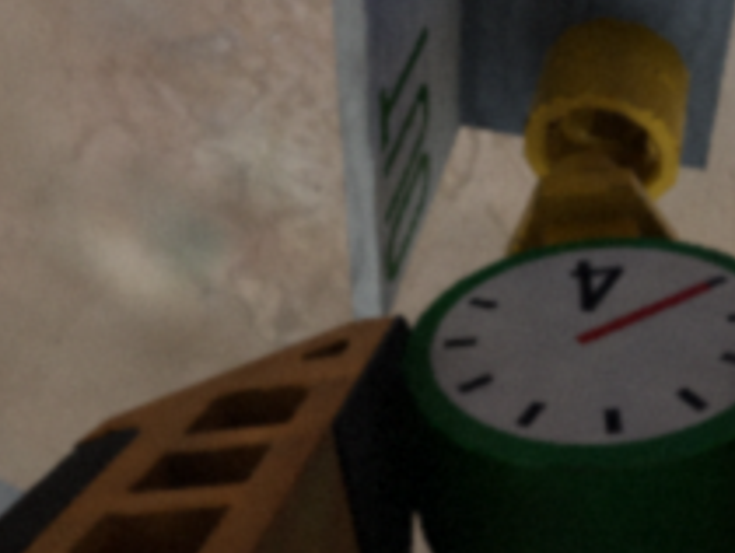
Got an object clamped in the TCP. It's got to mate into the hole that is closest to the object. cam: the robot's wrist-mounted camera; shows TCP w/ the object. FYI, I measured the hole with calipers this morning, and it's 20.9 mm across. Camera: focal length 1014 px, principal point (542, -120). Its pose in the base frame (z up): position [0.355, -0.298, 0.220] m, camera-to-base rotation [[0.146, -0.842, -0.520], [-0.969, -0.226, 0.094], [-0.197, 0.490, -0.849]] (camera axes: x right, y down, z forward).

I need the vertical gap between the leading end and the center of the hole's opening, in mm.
7.9 mm
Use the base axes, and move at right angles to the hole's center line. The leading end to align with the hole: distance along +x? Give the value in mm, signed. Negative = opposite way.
0.7
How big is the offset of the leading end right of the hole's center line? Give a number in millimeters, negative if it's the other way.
-1.4
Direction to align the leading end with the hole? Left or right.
Right
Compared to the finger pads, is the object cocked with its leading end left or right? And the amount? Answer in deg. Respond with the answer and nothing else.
Left, 1°
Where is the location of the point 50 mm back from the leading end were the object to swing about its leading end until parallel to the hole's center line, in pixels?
(526, 460)
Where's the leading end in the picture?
(585, 187)
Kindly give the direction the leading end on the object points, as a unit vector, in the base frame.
[-0.43, 0.12, -0.90]
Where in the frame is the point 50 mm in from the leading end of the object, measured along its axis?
(603, 345)
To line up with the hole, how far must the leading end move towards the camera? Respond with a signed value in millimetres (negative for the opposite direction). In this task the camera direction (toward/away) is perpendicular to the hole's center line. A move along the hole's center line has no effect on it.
0.6
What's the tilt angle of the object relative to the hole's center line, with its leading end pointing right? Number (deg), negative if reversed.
-8
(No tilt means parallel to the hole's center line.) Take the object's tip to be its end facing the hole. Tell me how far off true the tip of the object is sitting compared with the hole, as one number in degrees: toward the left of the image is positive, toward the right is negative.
8°
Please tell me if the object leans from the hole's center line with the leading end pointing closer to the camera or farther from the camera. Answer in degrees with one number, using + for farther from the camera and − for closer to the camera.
25
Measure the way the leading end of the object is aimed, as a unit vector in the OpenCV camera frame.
[0.00, -0.11, 0.99]
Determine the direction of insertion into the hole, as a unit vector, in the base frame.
[0.00, 0.00, -1.00]
